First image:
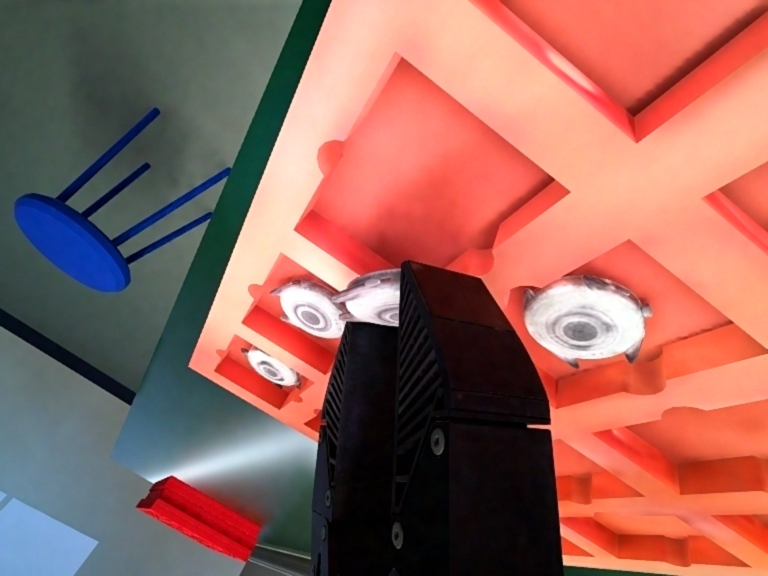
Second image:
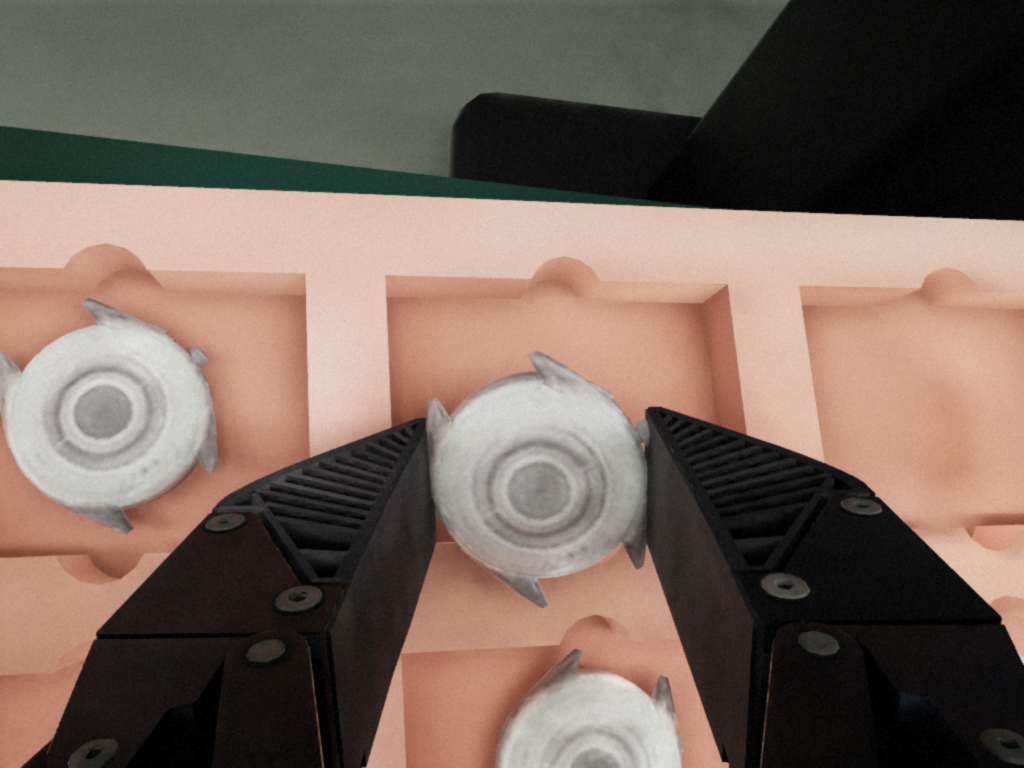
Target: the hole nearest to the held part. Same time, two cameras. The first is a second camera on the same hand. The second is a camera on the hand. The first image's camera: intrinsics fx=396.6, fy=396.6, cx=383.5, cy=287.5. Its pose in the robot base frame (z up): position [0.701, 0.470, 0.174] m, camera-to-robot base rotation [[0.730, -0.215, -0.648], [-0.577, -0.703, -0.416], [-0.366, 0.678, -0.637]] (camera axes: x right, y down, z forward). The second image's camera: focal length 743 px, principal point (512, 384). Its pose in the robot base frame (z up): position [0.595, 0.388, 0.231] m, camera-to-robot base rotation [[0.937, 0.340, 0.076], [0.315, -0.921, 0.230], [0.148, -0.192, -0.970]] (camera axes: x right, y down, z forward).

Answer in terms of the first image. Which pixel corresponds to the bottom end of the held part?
(407, 288)
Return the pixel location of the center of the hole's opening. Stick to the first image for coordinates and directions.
(405, 214)
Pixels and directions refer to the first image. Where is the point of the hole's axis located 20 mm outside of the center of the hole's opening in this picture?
(384, 250)
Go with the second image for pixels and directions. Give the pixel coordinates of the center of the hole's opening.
(572, 405)
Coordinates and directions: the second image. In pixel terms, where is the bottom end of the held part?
(538, 468)
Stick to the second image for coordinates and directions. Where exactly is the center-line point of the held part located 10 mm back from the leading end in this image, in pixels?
(538, 490)
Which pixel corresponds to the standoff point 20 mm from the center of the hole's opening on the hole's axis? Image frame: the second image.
(595, 389)
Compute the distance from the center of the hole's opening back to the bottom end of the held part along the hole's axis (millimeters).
16.6 mm
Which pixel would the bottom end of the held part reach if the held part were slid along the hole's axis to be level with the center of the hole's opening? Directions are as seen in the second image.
(524, 474)
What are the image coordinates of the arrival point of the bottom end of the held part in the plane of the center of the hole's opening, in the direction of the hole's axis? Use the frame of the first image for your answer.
(421, 258)
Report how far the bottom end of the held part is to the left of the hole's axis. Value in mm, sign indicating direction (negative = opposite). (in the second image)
11.2
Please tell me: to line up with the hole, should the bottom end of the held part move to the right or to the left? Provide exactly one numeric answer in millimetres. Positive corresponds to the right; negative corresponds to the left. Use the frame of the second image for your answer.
11.2
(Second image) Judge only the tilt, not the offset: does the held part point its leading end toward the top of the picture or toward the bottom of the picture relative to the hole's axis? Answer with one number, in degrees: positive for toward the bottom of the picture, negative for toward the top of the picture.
-28.2
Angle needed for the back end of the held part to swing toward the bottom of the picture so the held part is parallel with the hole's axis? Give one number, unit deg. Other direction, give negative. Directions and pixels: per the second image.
-28.2
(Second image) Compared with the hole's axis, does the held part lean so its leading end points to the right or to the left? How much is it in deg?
right, 8.9°
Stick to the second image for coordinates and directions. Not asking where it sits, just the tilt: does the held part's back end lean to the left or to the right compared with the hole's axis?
left
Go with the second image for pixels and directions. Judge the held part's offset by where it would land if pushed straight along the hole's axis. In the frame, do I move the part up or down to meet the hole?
up
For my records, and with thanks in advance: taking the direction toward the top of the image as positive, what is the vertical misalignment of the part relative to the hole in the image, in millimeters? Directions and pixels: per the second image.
-15.8 mm
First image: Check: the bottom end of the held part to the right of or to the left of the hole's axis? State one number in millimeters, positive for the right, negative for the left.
12.5
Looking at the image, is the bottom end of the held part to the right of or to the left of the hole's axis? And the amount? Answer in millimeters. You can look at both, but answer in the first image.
right, 12.5 mm
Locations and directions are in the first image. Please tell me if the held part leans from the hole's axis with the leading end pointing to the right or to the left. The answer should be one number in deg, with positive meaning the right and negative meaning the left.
-24.8
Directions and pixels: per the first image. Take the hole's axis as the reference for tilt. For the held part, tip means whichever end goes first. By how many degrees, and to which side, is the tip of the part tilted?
24.8° to the left
